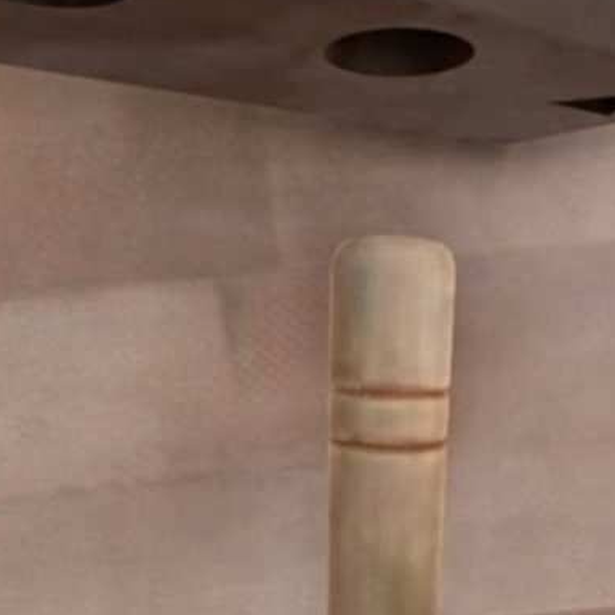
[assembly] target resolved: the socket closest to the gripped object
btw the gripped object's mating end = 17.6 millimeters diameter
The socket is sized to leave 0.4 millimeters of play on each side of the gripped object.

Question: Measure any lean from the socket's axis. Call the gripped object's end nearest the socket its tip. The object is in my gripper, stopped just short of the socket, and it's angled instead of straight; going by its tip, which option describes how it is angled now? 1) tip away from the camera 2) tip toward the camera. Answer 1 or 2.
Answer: 1
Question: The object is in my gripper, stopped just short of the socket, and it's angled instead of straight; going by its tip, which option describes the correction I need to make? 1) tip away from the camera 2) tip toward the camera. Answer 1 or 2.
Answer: 2
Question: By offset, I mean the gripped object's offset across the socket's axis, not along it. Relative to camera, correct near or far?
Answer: Near
